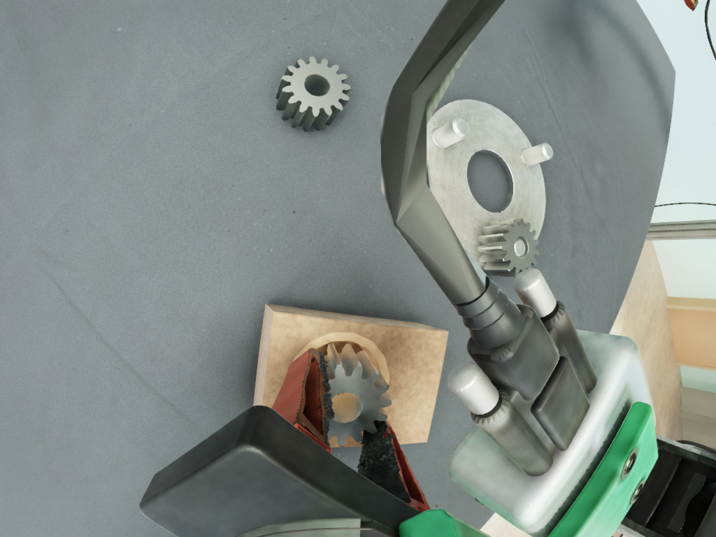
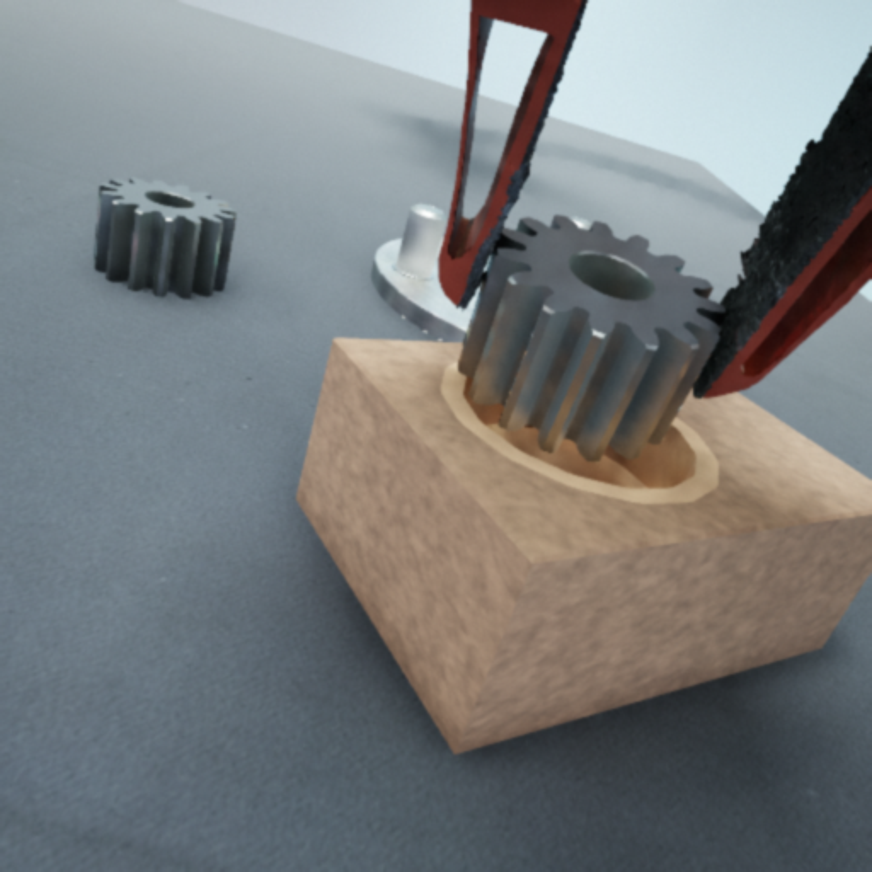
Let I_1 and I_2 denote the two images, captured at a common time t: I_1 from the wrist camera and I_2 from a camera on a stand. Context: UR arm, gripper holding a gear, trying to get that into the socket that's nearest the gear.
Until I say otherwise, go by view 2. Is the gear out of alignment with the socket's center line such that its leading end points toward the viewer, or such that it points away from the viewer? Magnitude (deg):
Away, 12 deg
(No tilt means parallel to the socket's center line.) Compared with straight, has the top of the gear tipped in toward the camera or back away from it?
It has tipped 12 degrees in toward the camera.
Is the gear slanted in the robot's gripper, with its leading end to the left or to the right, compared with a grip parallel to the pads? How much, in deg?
0 deg
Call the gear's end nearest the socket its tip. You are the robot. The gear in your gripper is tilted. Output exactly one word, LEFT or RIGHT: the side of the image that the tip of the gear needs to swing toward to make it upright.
RIGHT
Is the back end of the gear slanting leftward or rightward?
It slants rightward.
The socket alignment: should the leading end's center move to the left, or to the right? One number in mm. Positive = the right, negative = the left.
5.3
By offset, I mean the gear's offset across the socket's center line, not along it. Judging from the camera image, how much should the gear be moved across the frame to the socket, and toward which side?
5.3 mm toward the right
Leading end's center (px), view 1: (336, 381)
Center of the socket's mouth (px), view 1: (339, 385)
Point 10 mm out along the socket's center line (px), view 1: (346, 391)
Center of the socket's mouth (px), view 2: (579, 419)
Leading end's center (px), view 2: (562, 387)
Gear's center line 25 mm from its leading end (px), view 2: (611, 276)
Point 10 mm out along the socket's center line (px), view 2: (597, 374)
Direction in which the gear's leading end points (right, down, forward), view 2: [-0.24, 0.74, 0.63]
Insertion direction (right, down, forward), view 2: [-0.27, 0.85, 0.45]
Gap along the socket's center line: 5.4 mm
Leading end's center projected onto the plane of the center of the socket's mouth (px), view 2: (553, 411)
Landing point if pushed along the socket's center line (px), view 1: (332, 378)
